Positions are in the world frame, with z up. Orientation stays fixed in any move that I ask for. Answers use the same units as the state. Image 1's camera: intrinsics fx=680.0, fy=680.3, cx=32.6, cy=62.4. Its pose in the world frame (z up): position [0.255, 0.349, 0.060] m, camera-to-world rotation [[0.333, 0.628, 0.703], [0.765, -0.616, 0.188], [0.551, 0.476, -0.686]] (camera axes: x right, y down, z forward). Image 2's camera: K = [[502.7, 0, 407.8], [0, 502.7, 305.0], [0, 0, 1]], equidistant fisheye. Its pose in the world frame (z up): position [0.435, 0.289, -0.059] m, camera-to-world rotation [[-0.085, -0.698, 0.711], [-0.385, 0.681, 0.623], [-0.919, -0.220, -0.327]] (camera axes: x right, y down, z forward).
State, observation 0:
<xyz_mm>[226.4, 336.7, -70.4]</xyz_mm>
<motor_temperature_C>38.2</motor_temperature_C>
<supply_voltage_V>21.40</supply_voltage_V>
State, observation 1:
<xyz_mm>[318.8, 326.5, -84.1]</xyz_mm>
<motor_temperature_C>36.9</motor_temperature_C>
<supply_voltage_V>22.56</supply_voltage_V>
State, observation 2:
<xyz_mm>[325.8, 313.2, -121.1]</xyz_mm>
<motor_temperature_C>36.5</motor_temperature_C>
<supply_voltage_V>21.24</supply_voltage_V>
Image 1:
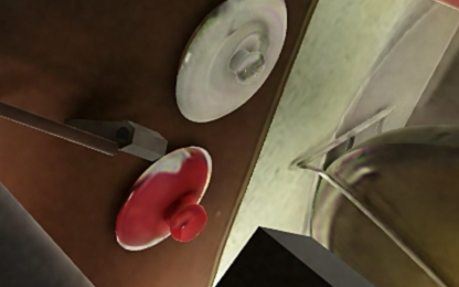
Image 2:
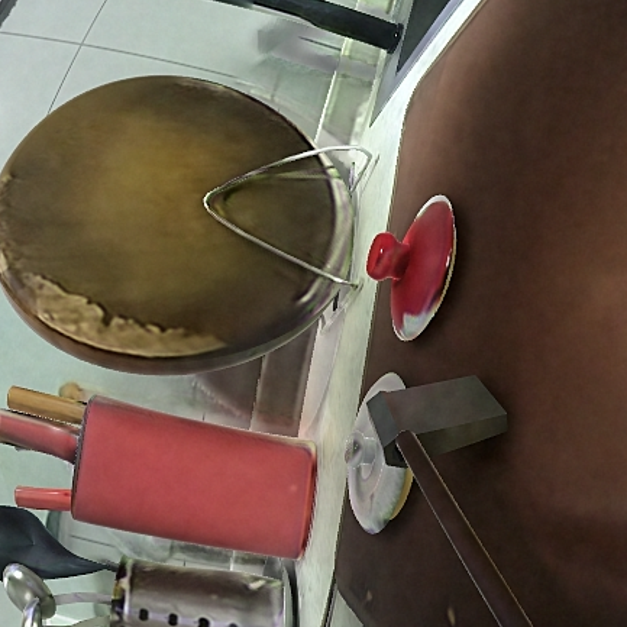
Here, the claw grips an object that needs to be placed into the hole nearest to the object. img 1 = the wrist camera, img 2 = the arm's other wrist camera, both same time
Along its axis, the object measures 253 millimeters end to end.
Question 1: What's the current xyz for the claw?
[325.8, 313.2, -121.1]
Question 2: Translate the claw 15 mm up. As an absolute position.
[325.8, 313.2, -106.1]
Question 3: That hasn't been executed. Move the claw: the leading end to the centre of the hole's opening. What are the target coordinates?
[324.0, 320.4, -123.8]
